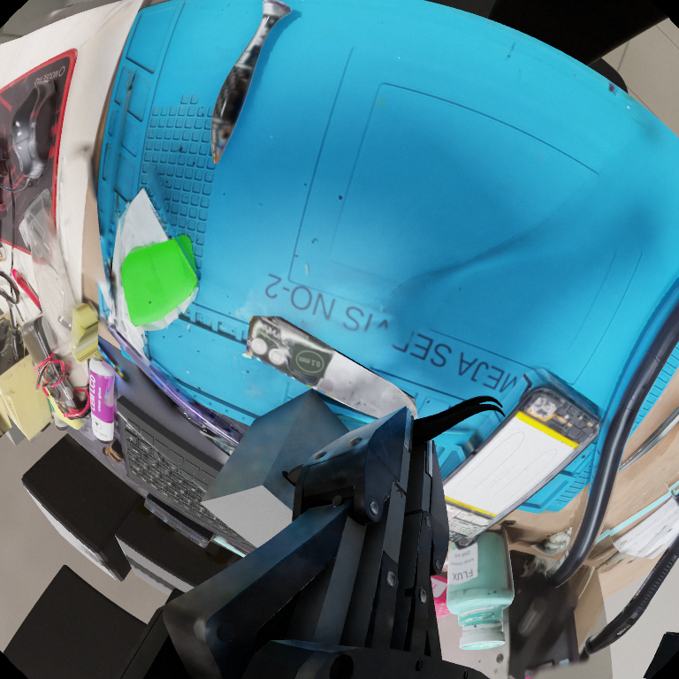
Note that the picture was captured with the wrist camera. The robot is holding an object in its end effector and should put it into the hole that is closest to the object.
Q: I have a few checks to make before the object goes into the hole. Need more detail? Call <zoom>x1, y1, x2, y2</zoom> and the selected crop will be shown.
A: <zoom>230, 430, 330, 530</zoom>
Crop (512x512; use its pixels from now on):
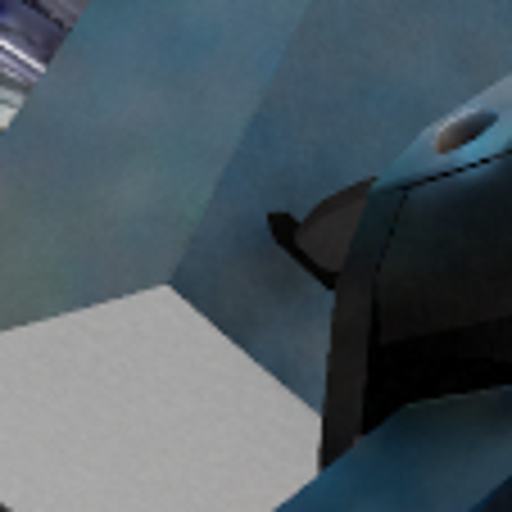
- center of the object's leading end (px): (313, 248)
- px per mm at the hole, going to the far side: 6.9
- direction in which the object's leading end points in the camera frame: [-0.77, 0.47, 0.43]
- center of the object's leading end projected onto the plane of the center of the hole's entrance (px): (297, 253)
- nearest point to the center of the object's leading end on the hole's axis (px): (325, 247)
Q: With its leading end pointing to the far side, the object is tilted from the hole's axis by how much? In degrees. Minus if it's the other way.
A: 0
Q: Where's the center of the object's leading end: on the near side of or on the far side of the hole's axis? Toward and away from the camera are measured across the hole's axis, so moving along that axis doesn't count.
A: near side
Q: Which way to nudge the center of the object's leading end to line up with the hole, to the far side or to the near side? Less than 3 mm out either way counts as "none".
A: none
